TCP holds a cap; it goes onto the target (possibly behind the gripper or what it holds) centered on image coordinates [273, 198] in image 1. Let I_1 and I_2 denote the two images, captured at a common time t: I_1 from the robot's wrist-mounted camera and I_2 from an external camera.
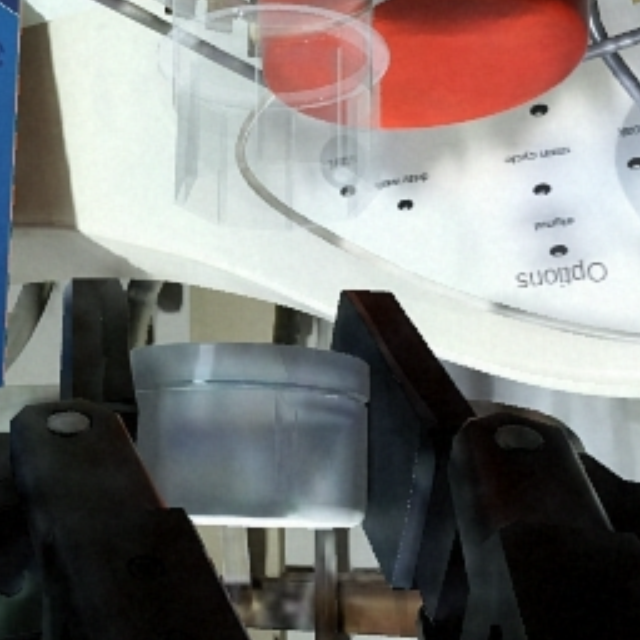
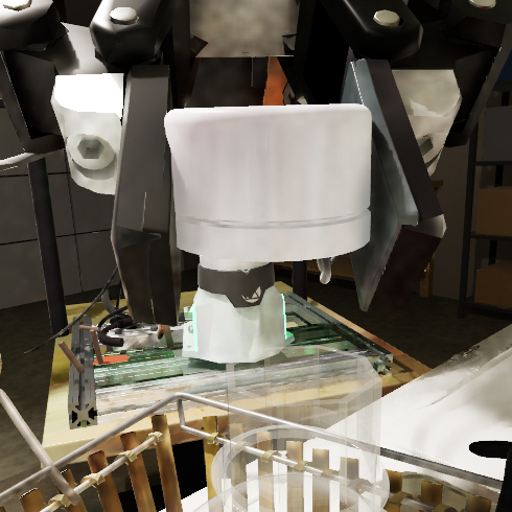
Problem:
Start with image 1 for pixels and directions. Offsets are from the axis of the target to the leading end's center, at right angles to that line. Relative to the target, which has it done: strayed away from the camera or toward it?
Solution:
toward

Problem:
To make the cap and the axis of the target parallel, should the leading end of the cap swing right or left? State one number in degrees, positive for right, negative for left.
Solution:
0

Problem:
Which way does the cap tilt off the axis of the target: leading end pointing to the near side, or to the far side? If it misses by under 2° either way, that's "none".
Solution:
Near side

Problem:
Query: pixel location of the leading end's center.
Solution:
(240, 363)

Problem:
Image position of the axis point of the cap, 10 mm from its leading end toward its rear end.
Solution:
(238, 444)

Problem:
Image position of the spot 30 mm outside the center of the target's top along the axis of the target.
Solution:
(271, 426)

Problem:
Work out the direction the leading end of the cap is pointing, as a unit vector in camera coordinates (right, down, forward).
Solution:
[0.05, -0.98, 0.18]

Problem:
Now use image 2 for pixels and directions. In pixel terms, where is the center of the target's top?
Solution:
(299, 371)

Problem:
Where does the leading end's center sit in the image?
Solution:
(267, 236)

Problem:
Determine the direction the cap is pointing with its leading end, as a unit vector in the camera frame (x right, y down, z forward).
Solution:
[0.03, 0.94, 0.34]

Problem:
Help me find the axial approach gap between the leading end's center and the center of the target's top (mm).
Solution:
22.7 mm

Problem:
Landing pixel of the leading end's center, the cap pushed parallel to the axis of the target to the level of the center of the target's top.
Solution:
(272, 368)

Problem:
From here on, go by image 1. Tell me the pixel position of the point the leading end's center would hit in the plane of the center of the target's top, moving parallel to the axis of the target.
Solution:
(243, 190)

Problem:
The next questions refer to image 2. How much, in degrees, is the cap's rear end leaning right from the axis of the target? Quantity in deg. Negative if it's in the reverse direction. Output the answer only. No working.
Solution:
+1

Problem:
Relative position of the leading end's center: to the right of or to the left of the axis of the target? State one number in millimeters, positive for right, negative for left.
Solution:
-4.6
